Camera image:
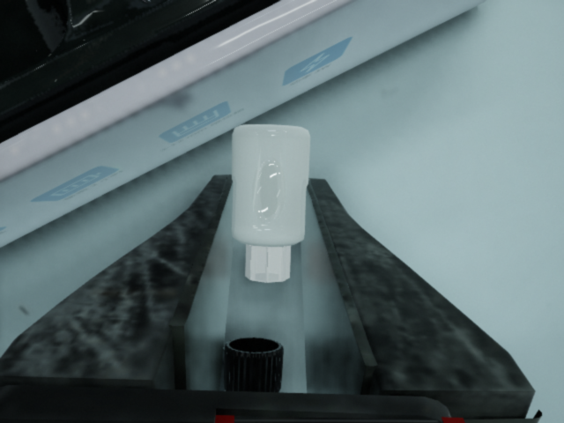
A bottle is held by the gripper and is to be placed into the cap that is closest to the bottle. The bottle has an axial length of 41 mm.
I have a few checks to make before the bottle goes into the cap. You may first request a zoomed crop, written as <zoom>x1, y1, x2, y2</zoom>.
<zoom>130, 90, 420, 380</zoom>
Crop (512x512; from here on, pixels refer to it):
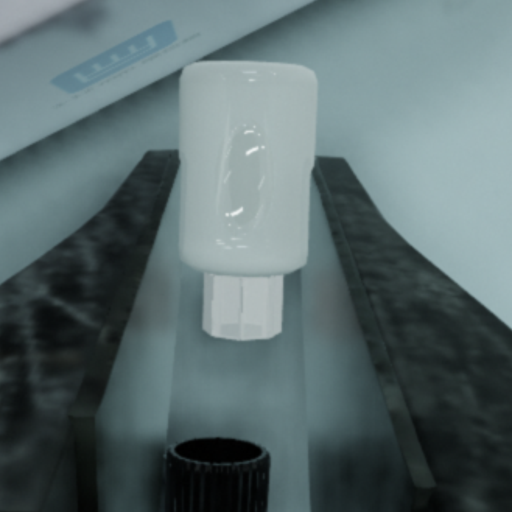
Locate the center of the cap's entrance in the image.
(218,450)
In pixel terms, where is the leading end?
(242,330)
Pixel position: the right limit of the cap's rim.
(262,451)
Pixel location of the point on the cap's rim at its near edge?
(217,463)
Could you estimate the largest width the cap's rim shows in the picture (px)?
88 px
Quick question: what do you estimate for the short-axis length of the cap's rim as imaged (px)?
25 px
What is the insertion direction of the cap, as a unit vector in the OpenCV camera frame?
[-0.04, 1.00, 0.00]
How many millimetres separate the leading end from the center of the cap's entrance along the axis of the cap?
19 mm
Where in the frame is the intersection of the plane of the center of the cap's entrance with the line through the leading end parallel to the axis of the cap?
(237,450)
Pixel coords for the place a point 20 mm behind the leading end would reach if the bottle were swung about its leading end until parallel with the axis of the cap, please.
(247,202)
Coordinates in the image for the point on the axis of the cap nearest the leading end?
(223,329)
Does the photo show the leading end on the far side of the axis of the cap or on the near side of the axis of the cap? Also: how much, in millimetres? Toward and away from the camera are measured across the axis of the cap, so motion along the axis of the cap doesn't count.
0 mm
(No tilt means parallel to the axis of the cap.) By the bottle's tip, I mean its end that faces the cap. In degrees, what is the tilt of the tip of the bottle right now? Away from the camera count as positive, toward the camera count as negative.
+6°
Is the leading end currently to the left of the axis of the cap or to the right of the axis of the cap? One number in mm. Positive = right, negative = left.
3
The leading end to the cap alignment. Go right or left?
Left
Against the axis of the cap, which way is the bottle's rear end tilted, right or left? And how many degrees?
Left, 1 degree
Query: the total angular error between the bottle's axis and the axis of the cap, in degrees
6 degrees
